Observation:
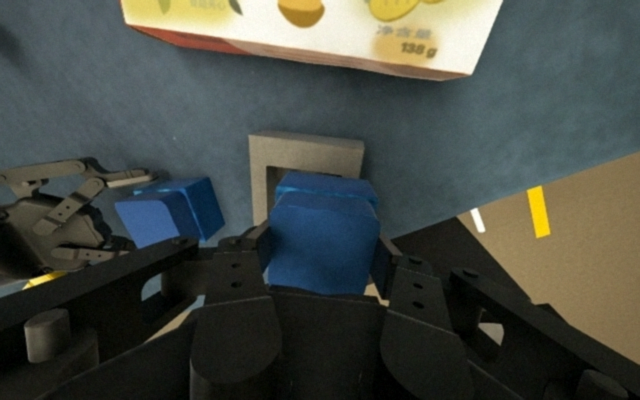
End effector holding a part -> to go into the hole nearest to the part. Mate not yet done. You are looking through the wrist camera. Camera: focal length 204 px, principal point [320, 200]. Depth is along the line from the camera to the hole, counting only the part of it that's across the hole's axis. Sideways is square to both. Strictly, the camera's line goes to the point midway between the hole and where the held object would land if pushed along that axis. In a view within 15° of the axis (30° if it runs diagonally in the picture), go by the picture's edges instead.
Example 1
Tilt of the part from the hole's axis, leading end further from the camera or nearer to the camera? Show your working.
Leading end at [323, 212]
50 mm back along its center line: [321, 247]
If it were straight, that would be at [311, 250]
The difference has a component of 5.8 px nearer to the camera
At about 1.31 px/mm, that's 5.8 / 1.31 = 4.4 mm
Its tail end leans asin(4.4 / 50) = 5° that way, so its leading end points further from the camera
=> further
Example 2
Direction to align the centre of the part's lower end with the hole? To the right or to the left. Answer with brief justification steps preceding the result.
Leading end at [323, 212], hole at [301, 205]
Gap along the axis ≈ 9.1 mm
Pushed straight in, it lands at [324, 207]
Its miss has a component of 22.5 px to the right
Scale that way ≈ 1.13 px/mm
Offset = 22.5 / 1.13 = 19.9 mm
=> left
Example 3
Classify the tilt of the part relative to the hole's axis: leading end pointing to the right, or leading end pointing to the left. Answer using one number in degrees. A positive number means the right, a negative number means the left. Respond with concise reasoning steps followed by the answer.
Leading end at [323, 212]
50 mm back along its center line: [321, 247]
If it were straight, that would be at [311, 250]
The difference has a component of 8.0 px to the right
At about 1.63 px/mm, that's 8.0 / 1.63 = 4.9 mm
Its tail end leans asin(4.9 / 50) = 6° that way, so its leading end points to the left
=> -6
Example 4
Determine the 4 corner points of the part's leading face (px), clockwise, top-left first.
[287, 170], [368, 180], [354, 249], [283, 240]
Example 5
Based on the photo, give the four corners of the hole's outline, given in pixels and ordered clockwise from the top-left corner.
[265, 164], [342, 175], [333, 241], [267, 229]
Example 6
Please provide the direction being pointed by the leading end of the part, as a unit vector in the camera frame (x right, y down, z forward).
[0.04, -0.37, 0.93]
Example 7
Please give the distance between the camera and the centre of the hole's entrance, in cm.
18.2 cm
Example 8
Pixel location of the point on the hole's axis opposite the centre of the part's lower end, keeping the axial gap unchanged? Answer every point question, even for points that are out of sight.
[298, 209]
